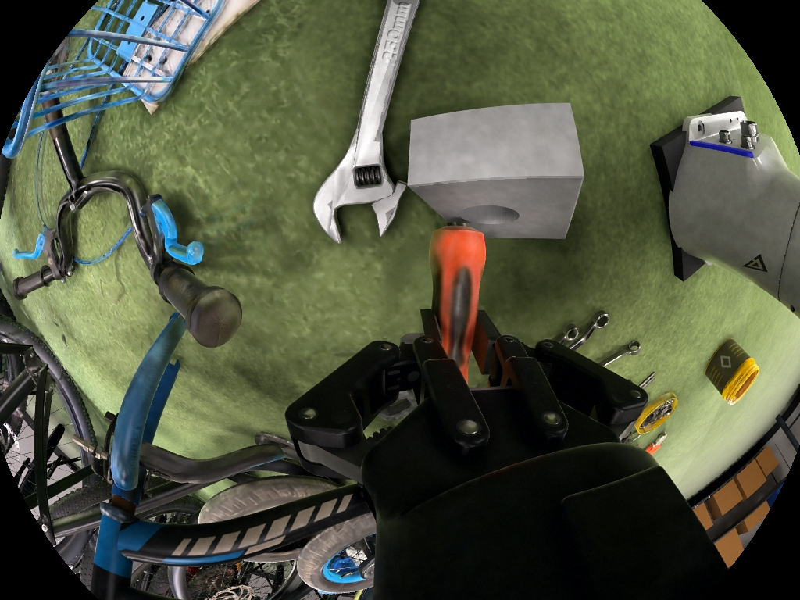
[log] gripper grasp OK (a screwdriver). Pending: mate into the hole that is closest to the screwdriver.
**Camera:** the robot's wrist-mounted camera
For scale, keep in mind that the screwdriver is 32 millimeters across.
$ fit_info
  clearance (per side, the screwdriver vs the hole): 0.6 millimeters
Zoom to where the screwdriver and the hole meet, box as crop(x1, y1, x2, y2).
crop(320, 110, 590, 380)
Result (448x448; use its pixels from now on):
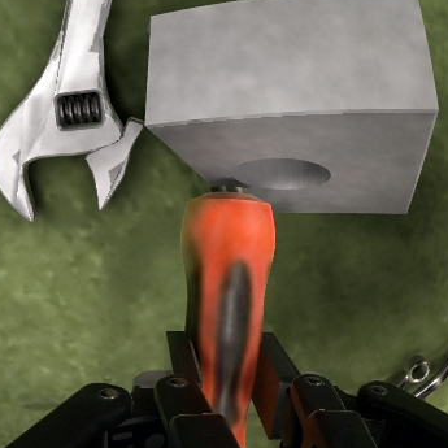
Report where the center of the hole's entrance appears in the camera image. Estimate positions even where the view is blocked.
(281, 175)
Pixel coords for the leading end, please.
(229, 189)
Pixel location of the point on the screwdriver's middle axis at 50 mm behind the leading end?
(223, 335)
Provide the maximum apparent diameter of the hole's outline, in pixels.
99 px
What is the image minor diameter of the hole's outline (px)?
31 px
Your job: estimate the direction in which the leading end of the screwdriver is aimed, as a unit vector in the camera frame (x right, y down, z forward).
[0.03, -0.99, -0.13]
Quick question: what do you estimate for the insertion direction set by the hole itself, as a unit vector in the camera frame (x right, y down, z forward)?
[0.06, -1.00, 0.02]
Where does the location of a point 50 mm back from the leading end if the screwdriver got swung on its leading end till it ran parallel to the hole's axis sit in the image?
(223, 337)
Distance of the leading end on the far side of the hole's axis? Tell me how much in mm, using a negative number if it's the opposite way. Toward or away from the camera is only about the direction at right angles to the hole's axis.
3.6
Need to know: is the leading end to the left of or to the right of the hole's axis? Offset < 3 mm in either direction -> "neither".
Left
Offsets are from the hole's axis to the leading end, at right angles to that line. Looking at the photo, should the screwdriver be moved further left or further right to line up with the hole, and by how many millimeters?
Further right, 17.4 mm
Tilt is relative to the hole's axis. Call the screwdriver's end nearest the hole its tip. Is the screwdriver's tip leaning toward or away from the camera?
It's leaning toward the camera.
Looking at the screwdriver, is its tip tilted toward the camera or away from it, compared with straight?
toward
